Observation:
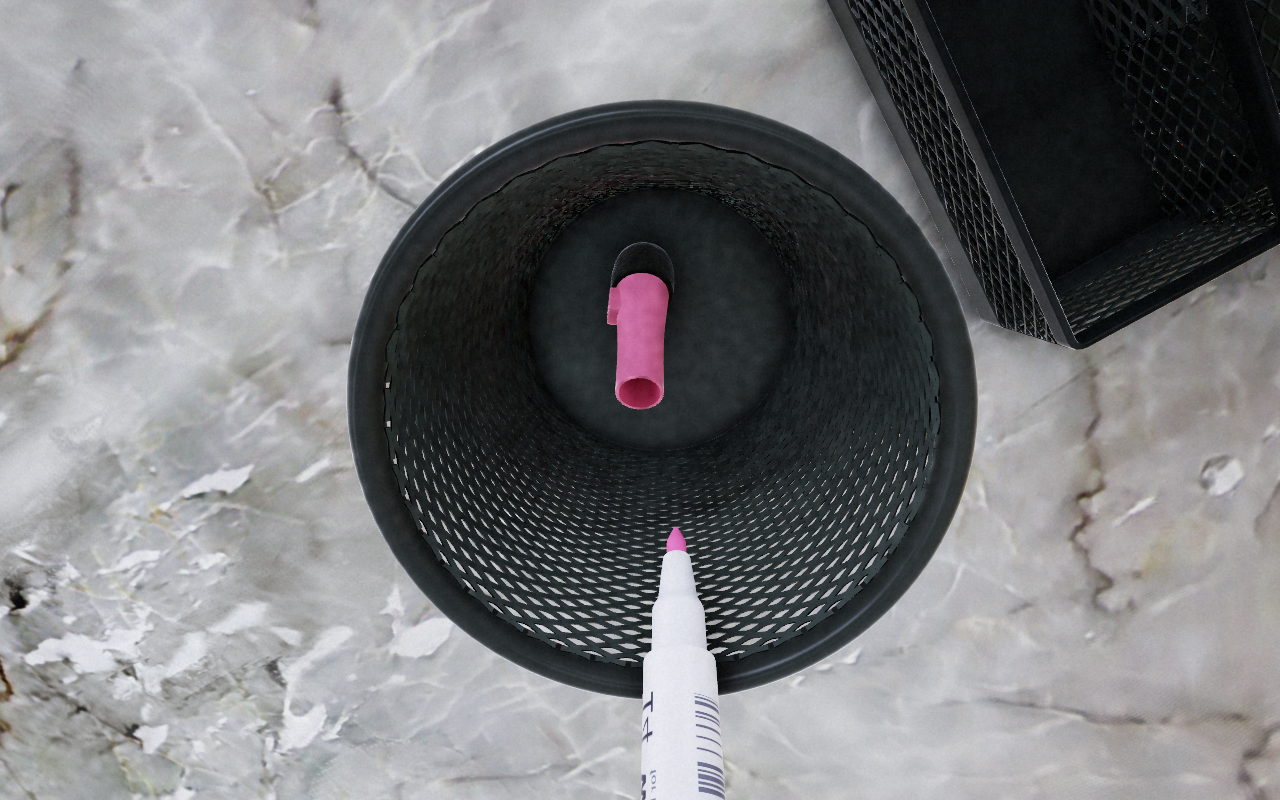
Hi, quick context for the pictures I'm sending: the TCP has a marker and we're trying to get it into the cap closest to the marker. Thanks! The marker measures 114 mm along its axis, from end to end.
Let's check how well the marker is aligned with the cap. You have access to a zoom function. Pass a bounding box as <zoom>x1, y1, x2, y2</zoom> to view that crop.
<zoom>520, 320, 920, 720</zoom>
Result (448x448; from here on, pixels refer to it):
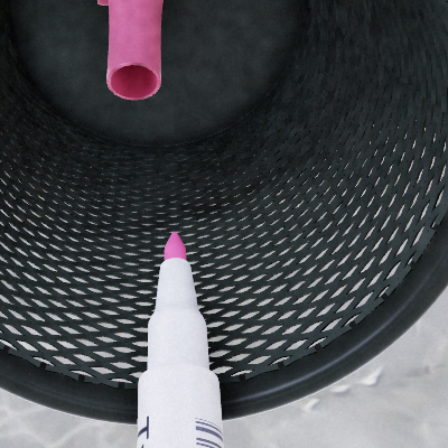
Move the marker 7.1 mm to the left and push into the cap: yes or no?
No. Swing the marker's rear end 5° away from the viewer, pivoting on its leading end. Then make that move, and push it straight in.
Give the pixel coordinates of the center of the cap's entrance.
x=133, y=81
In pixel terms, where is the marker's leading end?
x=174, y=233
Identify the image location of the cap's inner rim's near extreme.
x=133, y=64
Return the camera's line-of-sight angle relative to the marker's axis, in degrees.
54
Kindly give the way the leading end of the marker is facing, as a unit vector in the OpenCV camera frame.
[0.02, -0.66, 0.75]
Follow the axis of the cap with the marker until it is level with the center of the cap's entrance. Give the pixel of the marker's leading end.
x=169, y=81
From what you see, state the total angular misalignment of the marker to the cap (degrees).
5
